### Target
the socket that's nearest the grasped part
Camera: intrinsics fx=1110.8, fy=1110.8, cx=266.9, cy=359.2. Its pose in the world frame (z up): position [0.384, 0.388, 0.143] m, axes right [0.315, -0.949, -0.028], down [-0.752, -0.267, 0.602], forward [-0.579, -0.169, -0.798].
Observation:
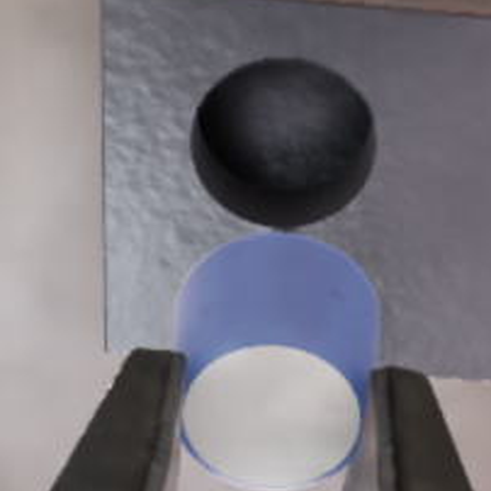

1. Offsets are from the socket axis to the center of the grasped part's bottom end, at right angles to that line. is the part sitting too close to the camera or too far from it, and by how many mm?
too far from the camera, 5.1 mm
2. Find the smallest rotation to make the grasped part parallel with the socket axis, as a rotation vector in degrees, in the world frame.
[1, -2, 0]
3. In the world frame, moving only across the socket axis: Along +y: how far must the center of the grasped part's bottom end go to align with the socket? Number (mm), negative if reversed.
1.5
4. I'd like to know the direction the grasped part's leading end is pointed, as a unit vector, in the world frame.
[-0.04, -0.03, -1.00]
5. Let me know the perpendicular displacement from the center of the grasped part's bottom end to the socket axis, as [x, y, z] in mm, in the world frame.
[4.8, 1.5, 0.0]
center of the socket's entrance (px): (283, 146)
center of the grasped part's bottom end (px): (277, 321)
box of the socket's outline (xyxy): [190, 57, 376, 227]
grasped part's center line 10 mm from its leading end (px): (273, 381)
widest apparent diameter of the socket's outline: 186 px
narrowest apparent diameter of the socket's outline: 169 px
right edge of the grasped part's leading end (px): (380, 326)
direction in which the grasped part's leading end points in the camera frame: [0.04, -0.56, 0.83]
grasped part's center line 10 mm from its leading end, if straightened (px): (274, 386)
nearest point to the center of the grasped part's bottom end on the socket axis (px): (278, 277)
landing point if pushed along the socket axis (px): (281, 186)
